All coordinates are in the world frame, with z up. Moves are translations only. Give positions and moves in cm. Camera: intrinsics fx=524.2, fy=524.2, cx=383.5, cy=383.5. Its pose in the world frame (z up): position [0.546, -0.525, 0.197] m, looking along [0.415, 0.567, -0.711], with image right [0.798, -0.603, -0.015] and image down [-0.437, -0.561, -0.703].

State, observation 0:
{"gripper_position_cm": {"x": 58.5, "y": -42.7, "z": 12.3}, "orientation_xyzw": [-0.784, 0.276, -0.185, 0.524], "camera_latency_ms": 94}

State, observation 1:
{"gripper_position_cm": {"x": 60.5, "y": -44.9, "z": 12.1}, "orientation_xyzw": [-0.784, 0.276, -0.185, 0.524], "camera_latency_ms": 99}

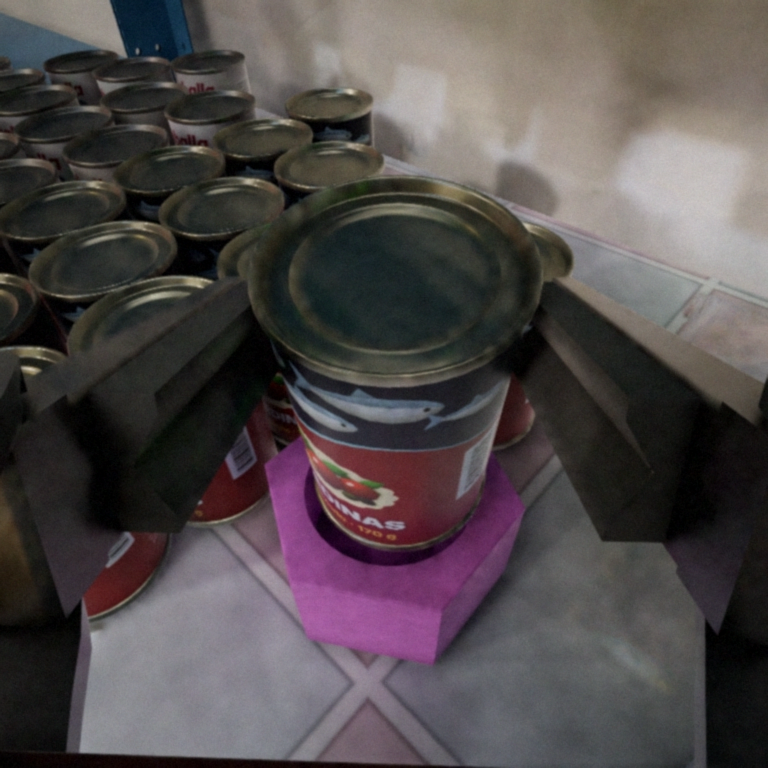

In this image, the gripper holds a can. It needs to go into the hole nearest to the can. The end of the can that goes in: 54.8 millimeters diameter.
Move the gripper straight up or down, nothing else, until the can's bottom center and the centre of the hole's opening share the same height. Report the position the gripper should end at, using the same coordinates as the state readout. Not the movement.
{"x": 60.5, "y": -44.9, "z": 11.2}
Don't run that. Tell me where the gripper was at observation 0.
{"x": 58.5, "y": -42.7, "z": 12.3}
